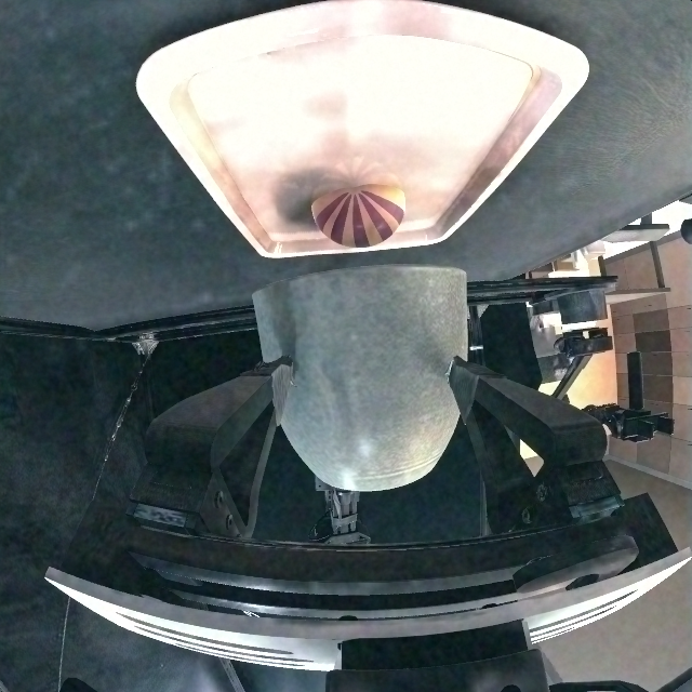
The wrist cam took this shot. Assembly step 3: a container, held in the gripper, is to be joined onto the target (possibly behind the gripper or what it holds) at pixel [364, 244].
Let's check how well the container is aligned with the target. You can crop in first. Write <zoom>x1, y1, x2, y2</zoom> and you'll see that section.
<zoom>140, 140, 510, 510</zoom>
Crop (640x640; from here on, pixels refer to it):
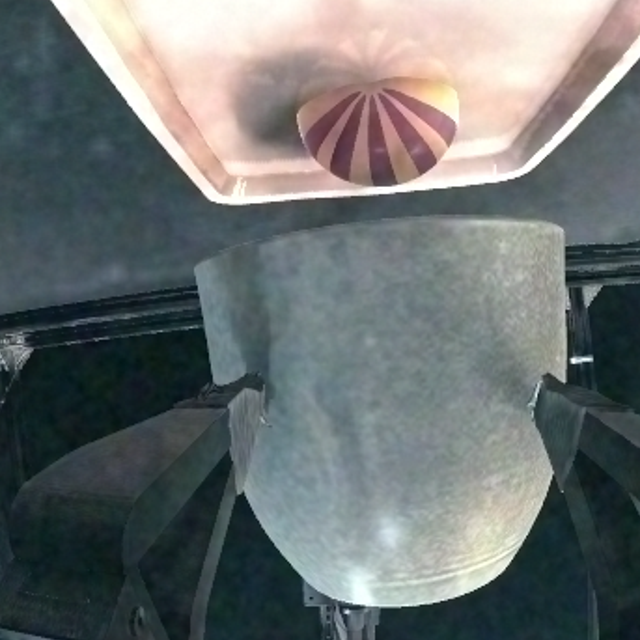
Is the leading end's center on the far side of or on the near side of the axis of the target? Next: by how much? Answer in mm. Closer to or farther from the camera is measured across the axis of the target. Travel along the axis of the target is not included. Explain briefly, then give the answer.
Leading end at (380, 247), target at (388, 181)
Gap along the axis ≈ 21.8 mm
Pushed straight on, it lands at (373, 186)
Its miss has a component of 3.2 px to the far side
Scale that way ≈ 0.88 px/mm
Offset = 3.2 / 0.88 = 3.6 mm
=> Far side, 3.6 mm
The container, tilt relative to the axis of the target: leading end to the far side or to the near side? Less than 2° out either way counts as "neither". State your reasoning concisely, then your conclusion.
If it were straight, the container would be seen about 78° from end-on
It's seen about 83° from end-on
Its back end leans 83 - 78 = 5° to the far side, so its leading end points to the near side
=> Near side
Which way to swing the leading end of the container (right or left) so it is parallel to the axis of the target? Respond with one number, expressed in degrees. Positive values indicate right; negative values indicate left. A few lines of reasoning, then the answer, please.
Leading end at (380, 247)
50 mm back along its center line: (394, 393)
If it were straight, that would be at (397, 394)
The difference has a component of 3.3 px left
At about 2.95 px/mm, that's 3.3 / 2.95 = 1.1 mm
Its back end leans asin(1.1 / 50) = 1° that way, so its leading end points right
=> -1
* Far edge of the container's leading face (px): (384, 263)
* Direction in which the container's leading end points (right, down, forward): [-0.09, -0.99, -0.06]
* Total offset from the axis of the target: 6.3 mm
